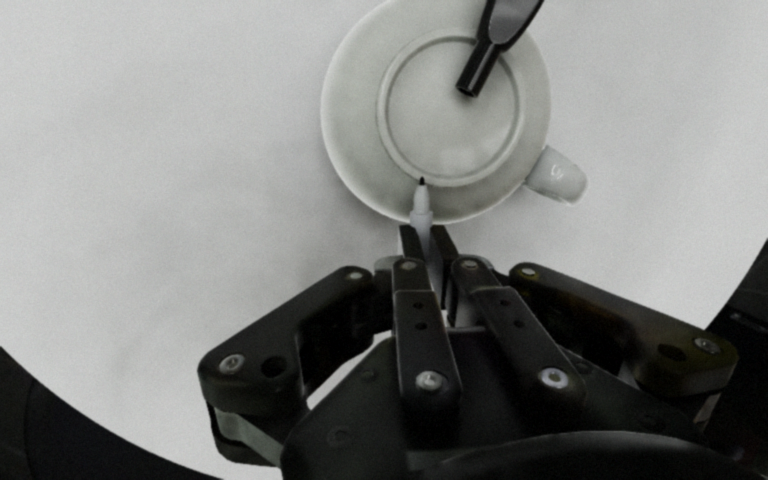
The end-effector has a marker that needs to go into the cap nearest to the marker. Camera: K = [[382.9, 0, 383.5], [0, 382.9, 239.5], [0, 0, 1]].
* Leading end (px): (422, 175)
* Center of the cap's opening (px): (465, 92)
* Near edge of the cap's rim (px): (466, 90)
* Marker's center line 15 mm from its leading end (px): (421, 210)
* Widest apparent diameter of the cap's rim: 19 px
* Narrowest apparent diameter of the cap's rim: 4 px
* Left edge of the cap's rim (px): (457, 87)
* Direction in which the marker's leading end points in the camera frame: [0.00, -0.96, -0.29]
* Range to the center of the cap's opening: 16.6 cm
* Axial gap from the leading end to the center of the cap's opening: 36.7 mm
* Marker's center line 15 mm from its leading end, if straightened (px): (406, 206)
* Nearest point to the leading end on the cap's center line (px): (422, 176)
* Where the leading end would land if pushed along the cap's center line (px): (464, 94)
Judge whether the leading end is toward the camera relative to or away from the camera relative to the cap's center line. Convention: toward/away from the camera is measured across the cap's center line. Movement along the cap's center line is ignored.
Away
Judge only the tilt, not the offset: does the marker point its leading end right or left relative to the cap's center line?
Left
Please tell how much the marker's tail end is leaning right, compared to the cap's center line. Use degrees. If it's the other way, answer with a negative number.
26.2
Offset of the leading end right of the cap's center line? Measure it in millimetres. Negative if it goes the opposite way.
-0.1
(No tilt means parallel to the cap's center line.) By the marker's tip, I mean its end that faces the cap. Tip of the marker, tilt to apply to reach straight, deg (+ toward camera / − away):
-6.9°
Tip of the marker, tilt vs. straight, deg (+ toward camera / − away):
6.9°
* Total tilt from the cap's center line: 27.0 deg
